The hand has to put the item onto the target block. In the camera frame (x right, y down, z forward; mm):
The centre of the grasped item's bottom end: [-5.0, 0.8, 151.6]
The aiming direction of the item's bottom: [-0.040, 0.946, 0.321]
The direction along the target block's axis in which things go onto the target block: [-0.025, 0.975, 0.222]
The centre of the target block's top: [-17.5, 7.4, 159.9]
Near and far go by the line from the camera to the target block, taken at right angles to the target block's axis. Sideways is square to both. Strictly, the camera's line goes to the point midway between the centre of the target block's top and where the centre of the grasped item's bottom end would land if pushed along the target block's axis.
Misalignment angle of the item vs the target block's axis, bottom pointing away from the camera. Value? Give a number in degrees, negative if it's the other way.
6
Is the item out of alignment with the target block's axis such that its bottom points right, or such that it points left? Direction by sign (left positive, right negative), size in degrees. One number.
0
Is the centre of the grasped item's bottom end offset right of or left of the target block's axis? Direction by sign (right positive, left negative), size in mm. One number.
11.8
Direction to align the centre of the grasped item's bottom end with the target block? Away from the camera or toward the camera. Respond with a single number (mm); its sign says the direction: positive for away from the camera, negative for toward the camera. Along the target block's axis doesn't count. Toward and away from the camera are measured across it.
7.5
